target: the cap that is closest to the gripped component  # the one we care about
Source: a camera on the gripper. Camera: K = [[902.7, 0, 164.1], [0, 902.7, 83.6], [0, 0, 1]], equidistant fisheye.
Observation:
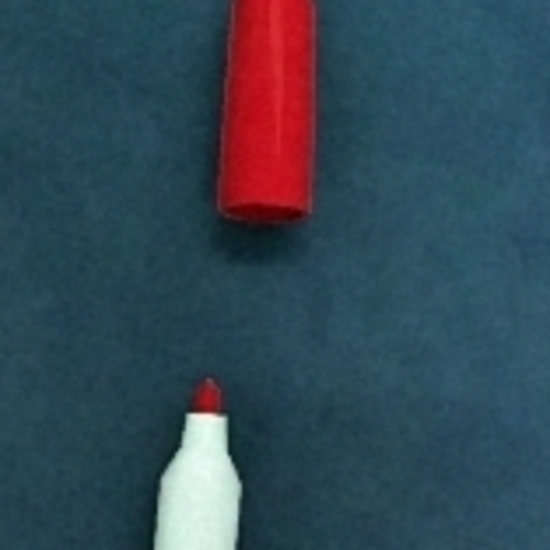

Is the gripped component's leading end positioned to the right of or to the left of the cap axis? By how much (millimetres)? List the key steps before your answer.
Leading end at [209, 378], cap at [263, 213]
Gap along the axis ≈ 30.2 mm
Pushed straight in, it lands at [221, 212]
Its miss has a component of 42.0 px to the left
Scale that way ≈ 5.51 px/mm
Offset = 42.0 / 5.51 = 7.6 mm
Answer: left, 7.6 mm

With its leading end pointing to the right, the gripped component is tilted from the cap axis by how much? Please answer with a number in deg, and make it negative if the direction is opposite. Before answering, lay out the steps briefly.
Leading end at [209, 378]
20 mm back along its center line: [200, 490]
If it were straight, that would be at [200, 489]
The difference has a component of 0.5 px to the left
At about 5.75 px/mm, that's 0.5 / 5.75 = 0.1 mm
Its tail end leans asin(0.1 / 20) = 0° that way
Answer: 0

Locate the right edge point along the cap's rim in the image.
[303, 215]

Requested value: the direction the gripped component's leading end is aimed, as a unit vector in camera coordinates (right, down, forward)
[0.09, -0.93, 0.37]

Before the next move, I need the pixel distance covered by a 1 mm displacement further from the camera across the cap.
1.1

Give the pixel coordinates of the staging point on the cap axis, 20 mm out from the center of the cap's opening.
[257, 323]

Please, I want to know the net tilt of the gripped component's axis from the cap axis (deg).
2 deg
